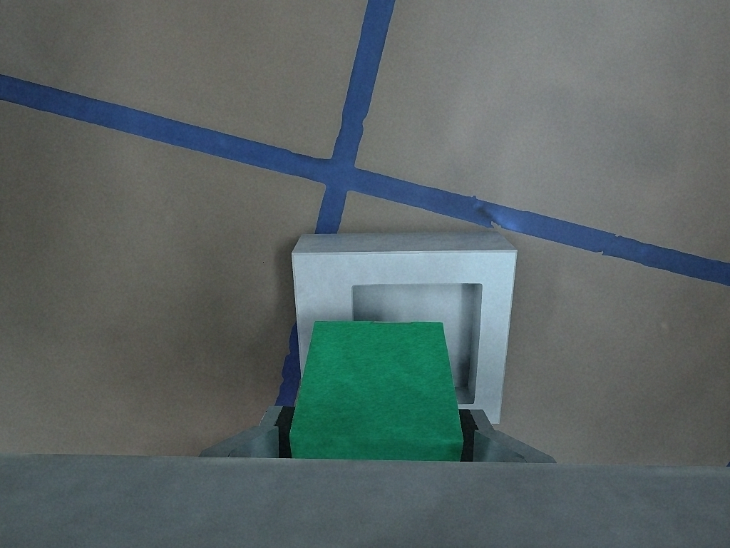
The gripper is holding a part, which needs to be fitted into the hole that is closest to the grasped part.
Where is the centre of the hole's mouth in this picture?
(415, 347)
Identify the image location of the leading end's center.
(377, 374)
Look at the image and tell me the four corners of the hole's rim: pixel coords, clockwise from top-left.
(350, 284), (484, 282), (474, 404), (354, 405)
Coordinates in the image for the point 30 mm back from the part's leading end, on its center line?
(379, 439)
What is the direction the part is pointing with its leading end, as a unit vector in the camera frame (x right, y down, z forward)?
[0.01, -0.52, 0.85]
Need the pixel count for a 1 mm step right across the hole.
2.4
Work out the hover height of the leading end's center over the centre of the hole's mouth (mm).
13 mm
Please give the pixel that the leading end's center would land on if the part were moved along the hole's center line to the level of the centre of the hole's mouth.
(377, 356)
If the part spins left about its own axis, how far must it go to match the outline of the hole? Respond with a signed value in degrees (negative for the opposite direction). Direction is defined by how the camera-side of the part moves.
1
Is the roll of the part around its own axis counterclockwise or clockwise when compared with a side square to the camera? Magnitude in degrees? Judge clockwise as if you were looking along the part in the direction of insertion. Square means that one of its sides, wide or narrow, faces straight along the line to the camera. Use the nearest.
clockwise, 2°
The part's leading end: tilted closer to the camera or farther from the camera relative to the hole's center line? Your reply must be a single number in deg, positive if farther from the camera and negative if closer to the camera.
-11
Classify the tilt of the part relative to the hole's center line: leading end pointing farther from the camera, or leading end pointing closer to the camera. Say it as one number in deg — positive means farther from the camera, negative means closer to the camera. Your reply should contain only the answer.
-11
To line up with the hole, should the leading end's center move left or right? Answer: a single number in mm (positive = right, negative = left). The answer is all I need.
16
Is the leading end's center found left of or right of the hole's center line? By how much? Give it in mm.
left, 16 mm
